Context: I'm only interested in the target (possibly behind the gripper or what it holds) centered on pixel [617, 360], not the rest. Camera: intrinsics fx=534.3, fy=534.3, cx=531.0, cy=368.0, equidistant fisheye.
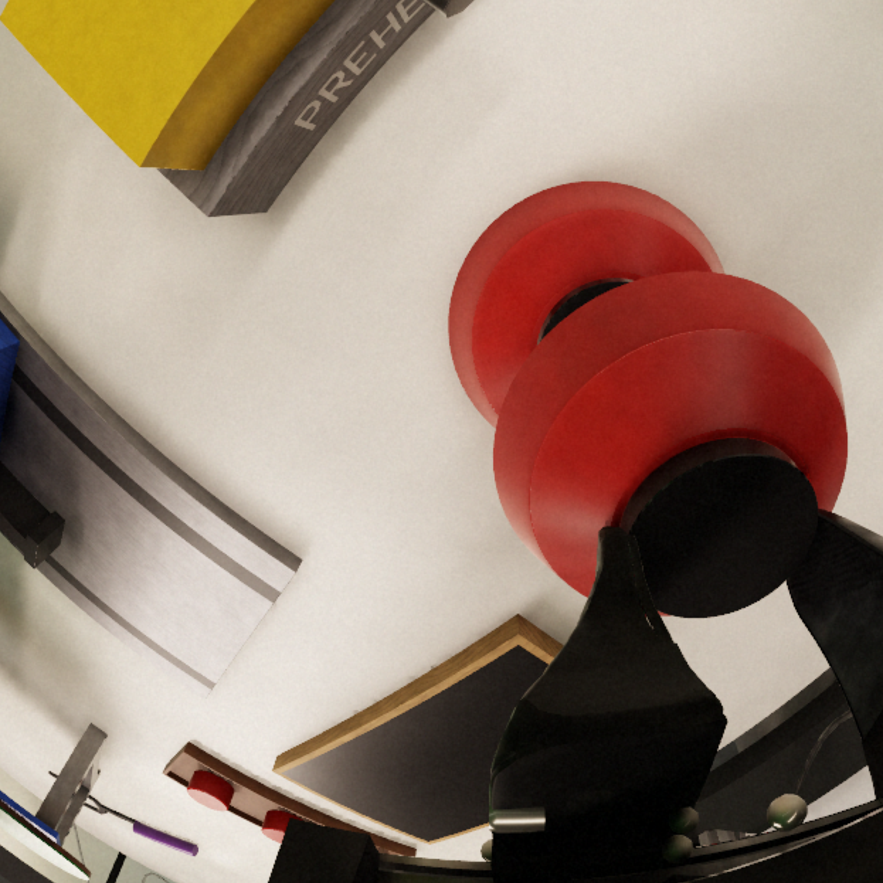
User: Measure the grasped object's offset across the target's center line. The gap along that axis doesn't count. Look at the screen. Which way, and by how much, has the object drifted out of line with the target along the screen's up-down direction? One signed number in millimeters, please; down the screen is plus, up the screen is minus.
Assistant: +24 mm
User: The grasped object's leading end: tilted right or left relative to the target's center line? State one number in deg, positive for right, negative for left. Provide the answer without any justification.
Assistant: 2
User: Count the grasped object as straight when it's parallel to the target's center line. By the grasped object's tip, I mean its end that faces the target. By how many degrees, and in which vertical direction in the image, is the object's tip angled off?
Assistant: 2° up
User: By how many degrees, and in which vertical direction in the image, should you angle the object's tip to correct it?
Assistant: 2° down
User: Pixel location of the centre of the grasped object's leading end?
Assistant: [681, 459]
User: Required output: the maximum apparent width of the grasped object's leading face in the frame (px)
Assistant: 364 px
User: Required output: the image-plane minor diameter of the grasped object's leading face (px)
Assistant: 309 px
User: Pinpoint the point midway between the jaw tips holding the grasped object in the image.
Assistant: [710, 550]
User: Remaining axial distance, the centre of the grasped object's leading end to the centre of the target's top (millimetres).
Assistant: 16 mm
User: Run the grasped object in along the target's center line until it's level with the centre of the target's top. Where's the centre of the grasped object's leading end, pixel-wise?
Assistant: [666, 435]
